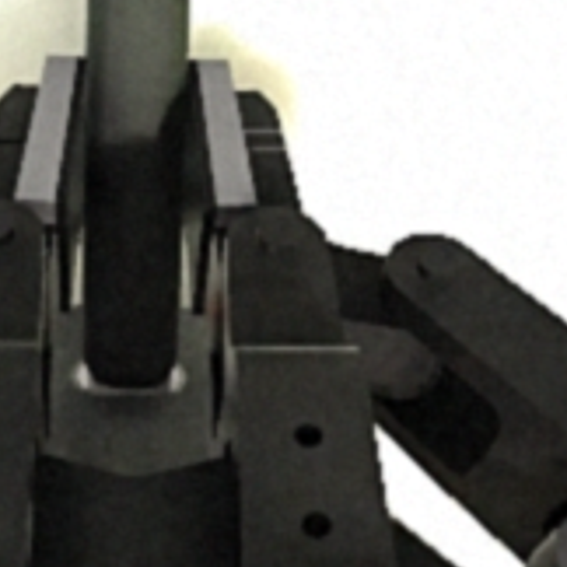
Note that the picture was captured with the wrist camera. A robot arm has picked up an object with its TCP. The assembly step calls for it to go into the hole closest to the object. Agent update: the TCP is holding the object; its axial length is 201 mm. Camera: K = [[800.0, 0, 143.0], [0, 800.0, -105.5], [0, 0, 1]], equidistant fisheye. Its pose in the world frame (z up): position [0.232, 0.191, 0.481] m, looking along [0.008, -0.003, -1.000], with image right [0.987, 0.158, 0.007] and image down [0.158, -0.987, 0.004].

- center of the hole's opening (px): (128, 375)
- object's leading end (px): (129, 379)
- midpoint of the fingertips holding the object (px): (135, 128)
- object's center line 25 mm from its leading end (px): (131, 263)
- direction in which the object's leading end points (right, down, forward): [-0.02, 1.00, 0.01]
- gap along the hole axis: 2.0 mm
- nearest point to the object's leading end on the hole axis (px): (128, 367)
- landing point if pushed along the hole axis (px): (129, 388)
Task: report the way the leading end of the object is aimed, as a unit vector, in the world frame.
[0.13, -0.99, -0.01]
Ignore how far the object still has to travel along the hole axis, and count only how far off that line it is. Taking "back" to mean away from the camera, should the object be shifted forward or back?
back
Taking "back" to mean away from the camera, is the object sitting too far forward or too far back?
too far forward
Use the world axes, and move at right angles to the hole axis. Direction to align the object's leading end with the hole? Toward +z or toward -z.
-z
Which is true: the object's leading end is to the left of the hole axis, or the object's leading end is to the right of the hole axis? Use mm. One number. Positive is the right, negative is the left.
+0.1
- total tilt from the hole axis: 0 degrees
